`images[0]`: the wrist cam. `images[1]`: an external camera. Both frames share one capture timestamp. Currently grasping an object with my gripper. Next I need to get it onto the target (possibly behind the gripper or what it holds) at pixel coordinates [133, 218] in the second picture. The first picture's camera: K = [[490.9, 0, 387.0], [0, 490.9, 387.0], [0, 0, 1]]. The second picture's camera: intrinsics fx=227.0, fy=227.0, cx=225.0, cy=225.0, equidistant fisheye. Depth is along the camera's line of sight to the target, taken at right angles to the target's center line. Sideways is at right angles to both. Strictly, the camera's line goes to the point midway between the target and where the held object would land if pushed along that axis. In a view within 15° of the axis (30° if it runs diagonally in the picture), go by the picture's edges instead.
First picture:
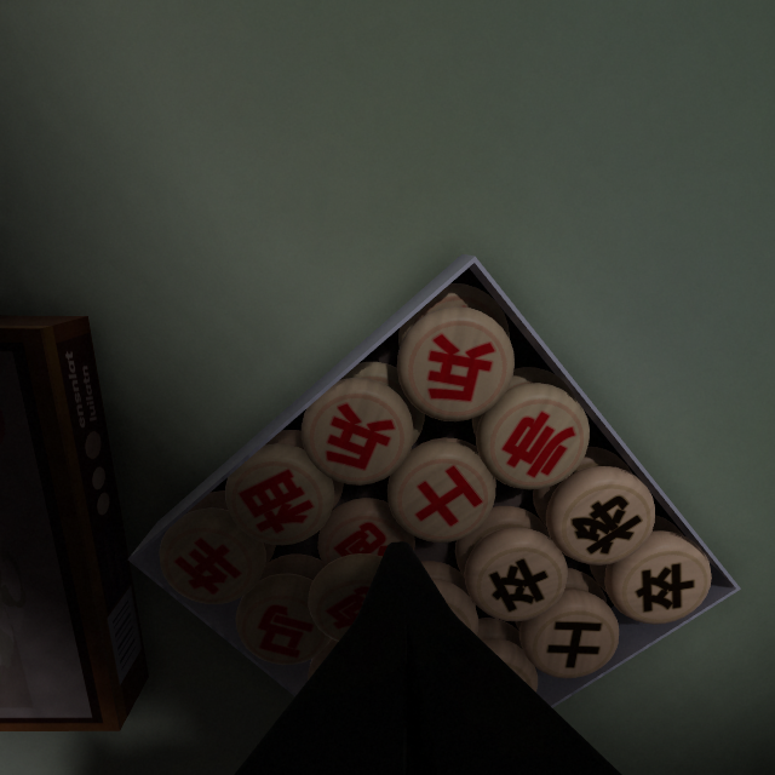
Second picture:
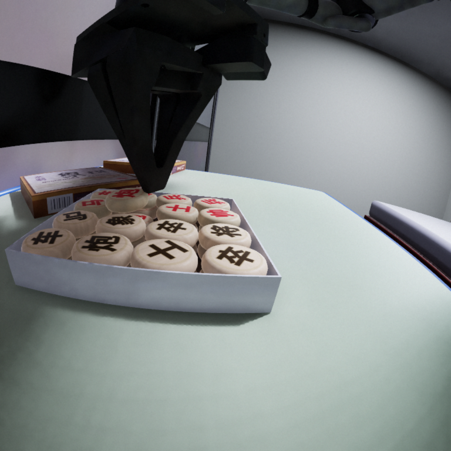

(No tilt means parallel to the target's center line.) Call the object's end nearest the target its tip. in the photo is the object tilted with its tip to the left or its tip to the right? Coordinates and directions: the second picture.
right

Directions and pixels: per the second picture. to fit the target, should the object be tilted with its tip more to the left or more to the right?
left

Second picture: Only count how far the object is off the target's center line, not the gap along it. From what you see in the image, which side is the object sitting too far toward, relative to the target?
The left

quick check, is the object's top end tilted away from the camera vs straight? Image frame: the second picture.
no

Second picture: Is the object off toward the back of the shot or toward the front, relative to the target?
Toward the front
